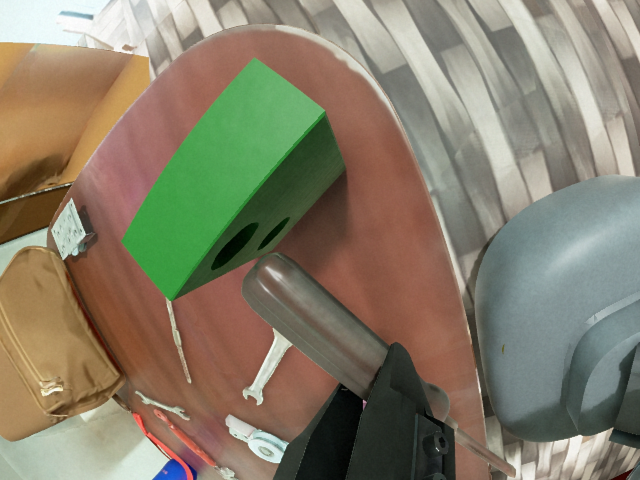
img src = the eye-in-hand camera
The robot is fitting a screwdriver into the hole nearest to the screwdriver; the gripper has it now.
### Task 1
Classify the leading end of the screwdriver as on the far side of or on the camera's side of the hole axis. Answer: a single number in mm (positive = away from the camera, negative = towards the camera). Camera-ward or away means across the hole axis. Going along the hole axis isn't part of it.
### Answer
0
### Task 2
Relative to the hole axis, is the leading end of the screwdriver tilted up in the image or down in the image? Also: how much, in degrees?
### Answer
Down, 1°
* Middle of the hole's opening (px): (235, 246)
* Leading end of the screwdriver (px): (254, 267)
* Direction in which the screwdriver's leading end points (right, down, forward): [-0.74, -0.67, 0.03]
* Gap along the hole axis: 9 mm
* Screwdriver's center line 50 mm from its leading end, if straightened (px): (367, 369)
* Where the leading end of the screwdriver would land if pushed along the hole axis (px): (234, 246)
